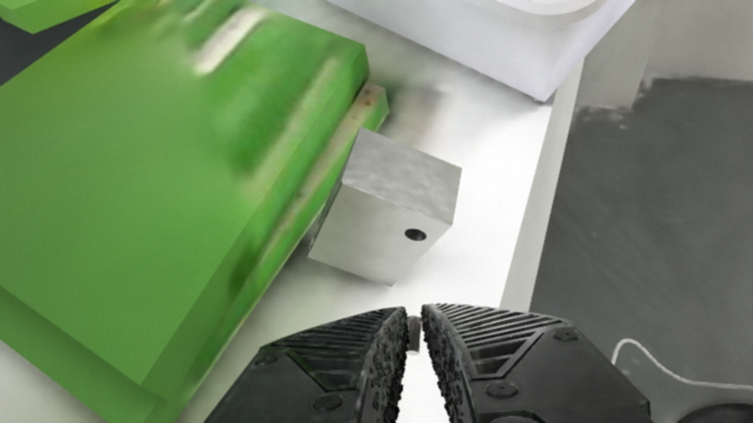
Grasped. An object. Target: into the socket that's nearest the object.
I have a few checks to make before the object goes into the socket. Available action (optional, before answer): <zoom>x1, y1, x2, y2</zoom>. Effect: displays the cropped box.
<zoom>320, 140, 540, 360</zoom>
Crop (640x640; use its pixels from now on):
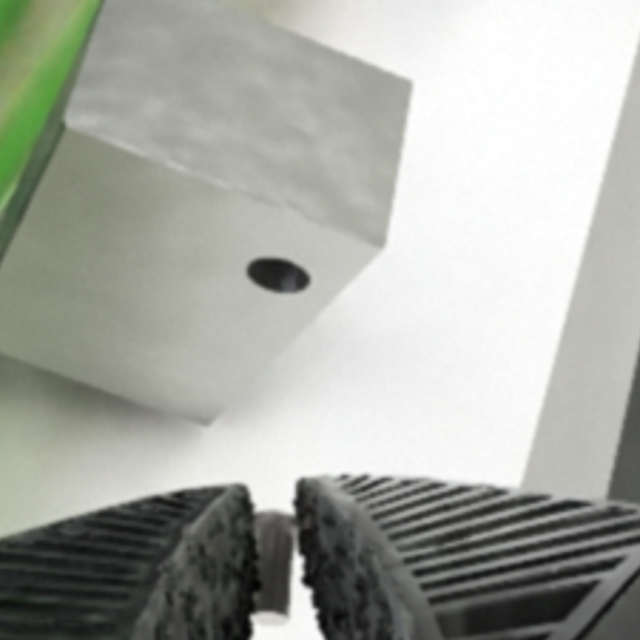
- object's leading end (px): (277, 520)
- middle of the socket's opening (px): (278, 275)
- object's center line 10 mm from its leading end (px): (271, 610)
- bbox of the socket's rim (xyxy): [246, 257, 310, 293]
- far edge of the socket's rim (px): (275, 292)
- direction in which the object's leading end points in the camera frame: [0.11, -0.78, 0.62]
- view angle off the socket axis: 59°
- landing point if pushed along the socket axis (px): (330, 248)

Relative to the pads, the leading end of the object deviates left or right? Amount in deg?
8° right

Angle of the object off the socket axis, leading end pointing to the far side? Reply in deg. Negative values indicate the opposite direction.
5

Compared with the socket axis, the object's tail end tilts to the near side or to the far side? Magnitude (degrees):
5° to the near side

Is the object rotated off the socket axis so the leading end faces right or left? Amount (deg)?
6° left

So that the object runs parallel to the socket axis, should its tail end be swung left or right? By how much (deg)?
6° left

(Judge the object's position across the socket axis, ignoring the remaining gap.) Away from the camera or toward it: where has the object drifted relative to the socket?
Toward it
